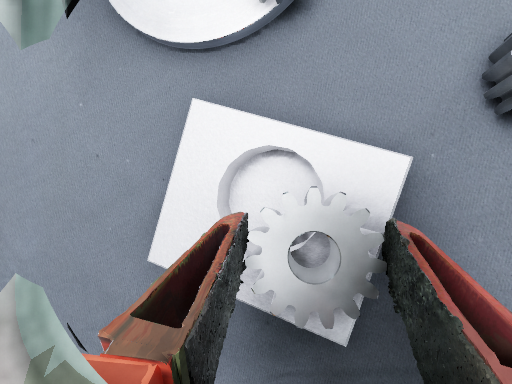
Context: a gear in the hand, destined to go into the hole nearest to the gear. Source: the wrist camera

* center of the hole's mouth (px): [268, 200]
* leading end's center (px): [309, 247]
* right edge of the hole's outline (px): [325, 201]
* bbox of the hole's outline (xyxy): [217, 145, 324, 255]
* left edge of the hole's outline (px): [216, 200]
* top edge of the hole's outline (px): [268, 145]
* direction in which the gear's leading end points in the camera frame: [0.12, 0.06, 0.99]
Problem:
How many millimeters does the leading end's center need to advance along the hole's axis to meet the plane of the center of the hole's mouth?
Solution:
Unclear when looking along the axis: about 0 to 10 mm. A side view would help.
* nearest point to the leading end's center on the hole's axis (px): [264, 201]
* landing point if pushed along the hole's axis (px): [311, 244]
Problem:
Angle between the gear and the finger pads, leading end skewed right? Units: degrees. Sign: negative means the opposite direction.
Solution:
0
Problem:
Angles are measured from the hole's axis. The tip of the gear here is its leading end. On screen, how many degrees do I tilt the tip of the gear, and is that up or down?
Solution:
4°, up
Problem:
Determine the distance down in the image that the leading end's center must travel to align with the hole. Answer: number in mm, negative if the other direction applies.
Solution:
-17.1
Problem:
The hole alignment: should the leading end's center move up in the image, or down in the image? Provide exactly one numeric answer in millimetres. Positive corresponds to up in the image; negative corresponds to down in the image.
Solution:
17.1
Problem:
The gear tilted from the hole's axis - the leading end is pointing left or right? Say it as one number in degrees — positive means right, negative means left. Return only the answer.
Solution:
-8
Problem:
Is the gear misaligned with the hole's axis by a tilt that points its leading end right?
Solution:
no
